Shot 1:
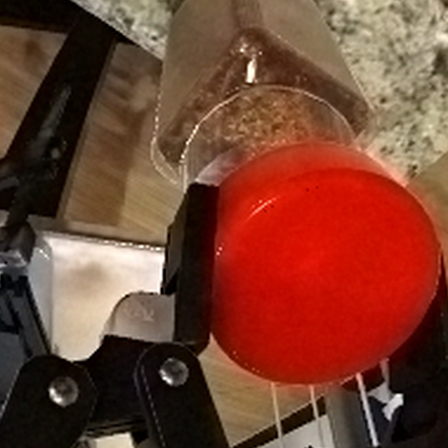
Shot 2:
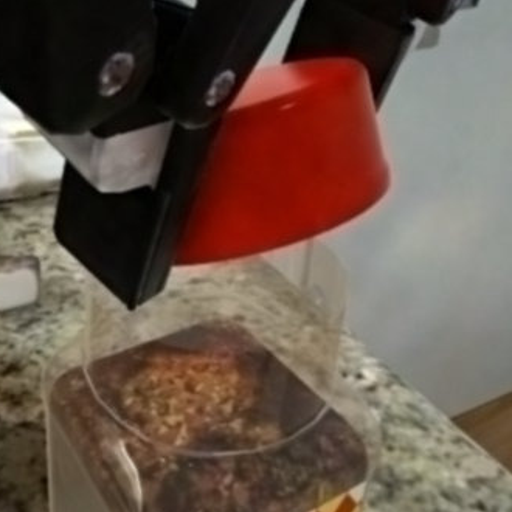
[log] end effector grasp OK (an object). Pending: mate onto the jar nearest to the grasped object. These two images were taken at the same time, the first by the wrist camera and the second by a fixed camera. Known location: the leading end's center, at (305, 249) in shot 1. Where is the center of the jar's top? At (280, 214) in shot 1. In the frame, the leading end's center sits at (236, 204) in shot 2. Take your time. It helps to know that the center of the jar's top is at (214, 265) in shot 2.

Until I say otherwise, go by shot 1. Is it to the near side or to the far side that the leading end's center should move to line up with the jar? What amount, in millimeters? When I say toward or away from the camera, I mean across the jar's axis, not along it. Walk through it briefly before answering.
Shot 1: leading end at (305, 249), jar at (280, 214)
Shot 2: leading end at (236, 204), jar at (214, 265)
Let g be the gap along the axis, d the offset away from shot 1's camera, and s the offset to the right in shot 1
s ≈ 4.6 mm
In shot 1 it looks 9.8 mm out along the axis: 0.68 g + 0.74 d - 0.02 s = 9.8
In shot 2 it looks 3.3 mm across the axis (right is positive): 1.0 d + 0.08 s = 3.3
Solving: g = 11.4 mm, d = 2.9 mm
Answer: 2.9 mm to the near side
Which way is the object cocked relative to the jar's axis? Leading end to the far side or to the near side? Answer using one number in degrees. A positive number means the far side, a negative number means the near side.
18
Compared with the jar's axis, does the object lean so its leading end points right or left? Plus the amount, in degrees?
9° left
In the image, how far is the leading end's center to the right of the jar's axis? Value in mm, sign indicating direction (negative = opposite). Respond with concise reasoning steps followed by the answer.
Leading end at (305, 249), jar at (280, 214)
Gap along the axis ≈ 11.4 mm
Pushed straight on, it lands at (298, 218)
Its miss has a component of 17.3 px right
Scale that way ≈ 3.73 px/mm
Offset = 17.3 / 3.73 = 4.6 mm
Answer: 4.6
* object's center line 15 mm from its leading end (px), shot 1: (322, 277)
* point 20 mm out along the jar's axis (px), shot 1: (290, 270)
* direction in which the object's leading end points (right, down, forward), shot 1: [-0.22, -0.37, 0.90]
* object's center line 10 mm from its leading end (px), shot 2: (224, 155)
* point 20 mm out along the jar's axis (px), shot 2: (220, 172)
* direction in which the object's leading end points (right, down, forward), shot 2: [0.26, 0.94, 0.21]
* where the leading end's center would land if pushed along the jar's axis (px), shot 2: (231, 254)
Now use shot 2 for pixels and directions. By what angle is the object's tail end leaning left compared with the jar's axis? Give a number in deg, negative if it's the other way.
17
